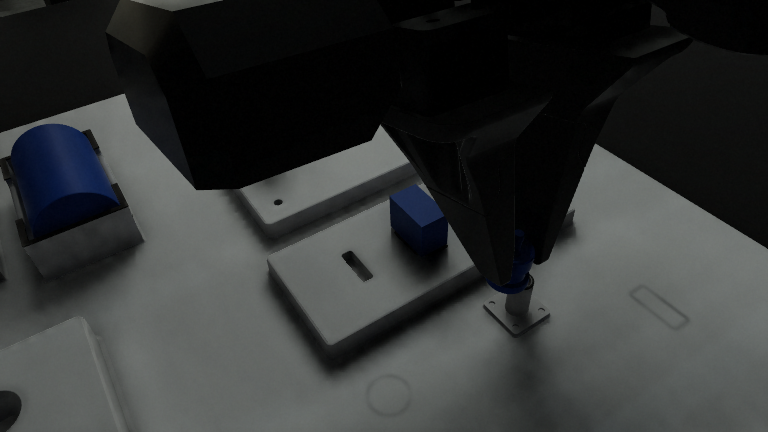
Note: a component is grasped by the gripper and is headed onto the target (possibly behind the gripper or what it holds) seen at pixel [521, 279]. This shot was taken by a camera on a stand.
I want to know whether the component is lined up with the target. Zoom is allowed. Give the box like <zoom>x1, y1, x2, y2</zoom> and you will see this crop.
<zoom>450, 210, 550, 310</zoom>
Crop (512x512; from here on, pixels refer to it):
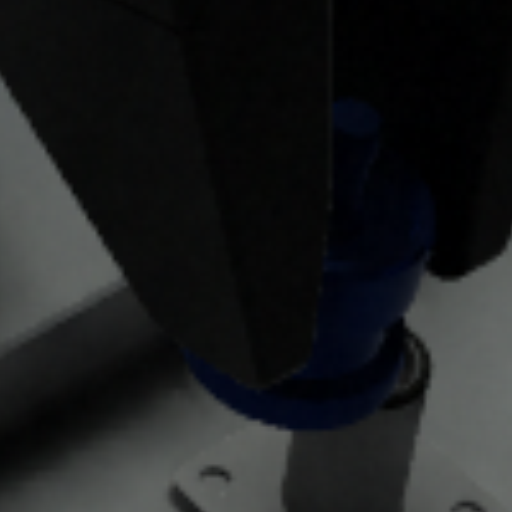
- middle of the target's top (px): (368, 357)
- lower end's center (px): (288, 348)
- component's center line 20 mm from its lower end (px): (349, 140)
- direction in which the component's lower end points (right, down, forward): [-0.04, 0.71, 0.70]
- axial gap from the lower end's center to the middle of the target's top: 2.6 mm
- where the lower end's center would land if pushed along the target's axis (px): (283, 373)

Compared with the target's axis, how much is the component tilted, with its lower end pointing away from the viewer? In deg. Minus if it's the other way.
0

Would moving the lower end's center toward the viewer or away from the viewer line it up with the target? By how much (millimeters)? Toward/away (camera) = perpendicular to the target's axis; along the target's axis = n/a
away, 2.9 mm

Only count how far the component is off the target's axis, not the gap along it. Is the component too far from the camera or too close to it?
Too close to the camera, by 2.9 mm.
